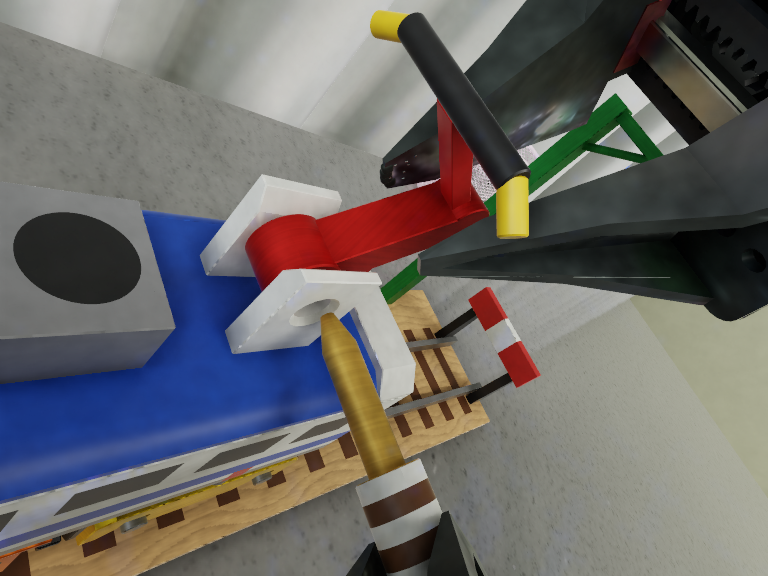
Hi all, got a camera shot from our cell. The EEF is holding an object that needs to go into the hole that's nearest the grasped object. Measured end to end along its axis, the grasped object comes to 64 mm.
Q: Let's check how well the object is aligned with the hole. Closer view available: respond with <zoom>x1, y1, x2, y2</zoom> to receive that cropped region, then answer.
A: <zoom>250, 260, 460, 470</zoom>
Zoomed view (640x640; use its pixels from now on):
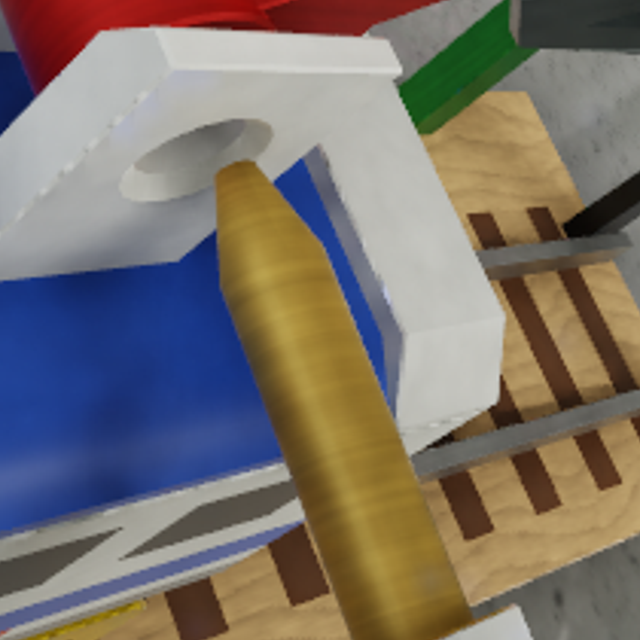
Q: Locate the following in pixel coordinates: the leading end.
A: [234, 170]
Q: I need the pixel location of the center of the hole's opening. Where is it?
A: [197, 158]
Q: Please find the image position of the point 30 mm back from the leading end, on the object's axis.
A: [387, 564]
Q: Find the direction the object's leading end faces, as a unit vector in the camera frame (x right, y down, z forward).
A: [-0.38, -0.86, 0.34]
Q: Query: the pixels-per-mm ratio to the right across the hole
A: 14.2
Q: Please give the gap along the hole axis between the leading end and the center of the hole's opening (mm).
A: 0.4 mm
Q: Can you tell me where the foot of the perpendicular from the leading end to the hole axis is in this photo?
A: [199, 163]
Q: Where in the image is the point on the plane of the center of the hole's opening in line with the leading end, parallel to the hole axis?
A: [232, 165]
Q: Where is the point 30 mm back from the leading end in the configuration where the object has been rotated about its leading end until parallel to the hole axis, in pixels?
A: [392, 562]
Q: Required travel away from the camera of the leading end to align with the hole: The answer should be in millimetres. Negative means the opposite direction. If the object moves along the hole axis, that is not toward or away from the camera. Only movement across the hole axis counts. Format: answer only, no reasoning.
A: -4.2
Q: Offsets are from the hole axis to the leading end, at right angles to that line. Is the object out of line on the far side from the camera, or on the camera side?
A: On the far side from the camera, 4.2 mm.
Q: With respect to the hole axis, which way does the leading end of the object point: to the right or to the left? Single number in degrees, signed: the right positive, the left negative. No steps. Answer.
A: 1
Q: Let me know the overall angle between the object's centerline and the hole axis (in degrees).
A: 1 deg
